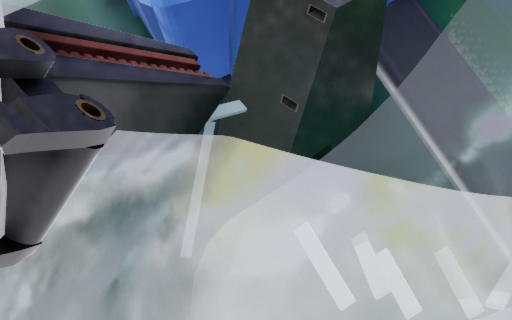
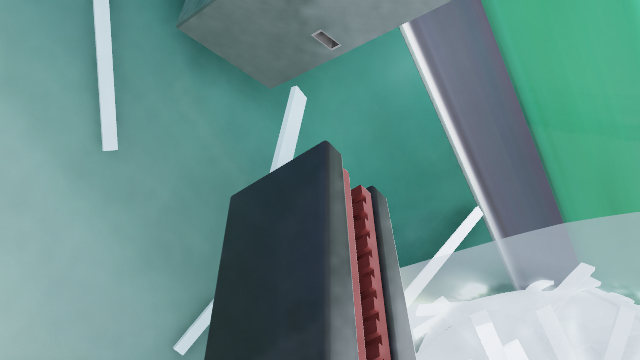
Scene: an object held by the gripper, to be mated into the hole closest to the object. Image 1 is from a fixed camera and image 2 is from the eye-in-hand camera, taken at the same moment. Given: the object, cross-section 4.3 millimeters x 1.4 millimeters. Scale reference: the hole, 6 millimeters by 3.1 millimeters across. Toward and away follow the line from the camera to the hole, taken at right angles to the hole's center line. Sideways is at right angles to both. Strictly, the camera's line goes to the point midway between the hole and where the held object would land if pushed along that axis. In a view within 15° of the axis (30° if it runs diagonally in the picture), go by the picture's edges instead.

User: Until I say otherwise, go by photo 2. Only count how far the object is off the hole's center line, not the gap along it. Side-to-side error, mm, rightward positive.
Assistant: -3.0 mm
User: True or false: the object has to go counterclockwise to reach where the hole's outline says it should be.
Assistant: True.
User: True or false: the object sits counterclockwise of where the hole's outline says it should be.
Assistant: False.
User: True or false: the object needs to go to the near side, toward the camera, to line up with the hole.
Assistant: False
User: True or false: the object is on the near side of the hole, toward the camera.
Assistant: True
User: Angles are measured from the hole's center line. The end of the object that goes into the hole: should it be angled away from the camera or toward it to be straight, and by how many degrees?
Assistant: Toward the camera, 11°
